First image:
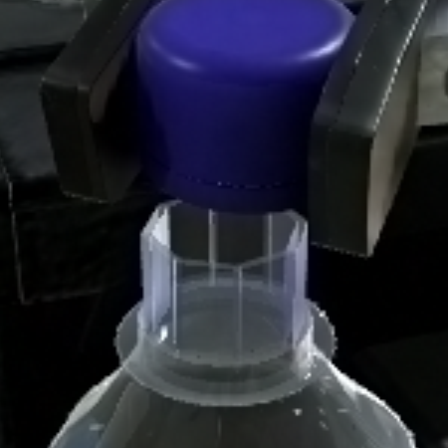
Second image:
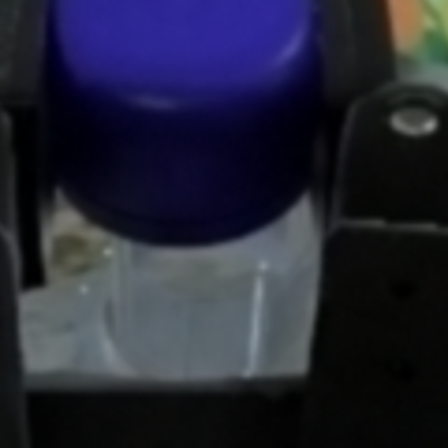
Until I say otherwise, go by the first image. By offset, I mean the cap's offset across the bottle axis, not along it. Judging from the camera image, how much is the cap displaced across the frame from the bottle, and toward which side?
2.9 mm toward the right
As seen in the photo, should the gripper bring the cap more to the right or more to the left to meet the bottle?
It should bring it more to the left.
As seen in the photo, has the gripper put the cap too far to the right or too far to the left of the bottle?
It has put it too far to the right.
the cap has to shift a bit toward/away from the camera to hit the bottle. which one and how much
away, 2.7 mm
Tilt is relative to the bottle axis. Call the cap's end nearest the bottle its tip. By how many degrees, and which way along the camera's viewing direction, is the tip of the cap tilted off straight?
5° away from the camera
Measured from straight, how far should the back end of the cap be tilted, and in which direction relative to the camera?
5°, away from the camera
